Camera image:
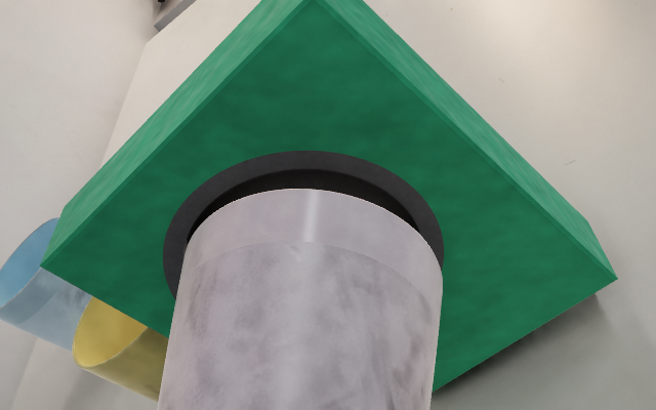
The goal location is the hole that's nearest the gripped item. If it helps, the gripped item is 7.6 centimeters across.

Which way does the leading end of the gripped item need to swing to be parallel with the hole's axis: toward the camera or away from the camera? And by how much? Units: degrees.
Away, 5°
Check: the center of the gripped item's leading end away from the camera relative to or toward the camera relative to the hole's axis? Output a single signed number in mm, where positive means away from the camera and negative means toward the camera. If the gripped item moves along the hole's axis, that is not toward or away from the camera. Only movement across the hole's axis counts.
-12.6
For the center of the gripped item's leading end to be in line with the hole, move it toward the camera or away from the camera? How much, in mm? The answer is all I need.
Away, 12.6 mm
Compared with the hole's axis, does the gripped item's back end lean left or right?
Left
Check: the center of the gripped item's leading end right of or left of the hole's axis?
Right
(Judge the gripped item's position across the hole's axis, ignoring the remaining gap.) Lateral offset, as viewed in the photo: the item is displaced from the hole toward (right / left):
Right
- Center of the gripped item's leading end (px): (312, 284)
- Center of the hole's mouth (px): (304, 267)
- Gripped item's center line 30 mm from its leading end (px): (299, 370)
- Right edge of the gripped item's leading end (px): (442, 293)
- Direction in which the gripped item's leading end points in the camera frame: [0.09, -0.68, 0.73]
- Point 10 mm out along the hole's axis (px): (304, 288)
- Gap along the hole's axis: 20.9 mm
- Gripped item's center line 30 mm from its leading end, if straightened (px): (314, 364)
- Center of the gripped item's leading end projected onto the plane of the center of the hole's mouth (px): (310, 237)
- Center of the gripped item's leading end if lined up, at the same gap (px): (305, 314)
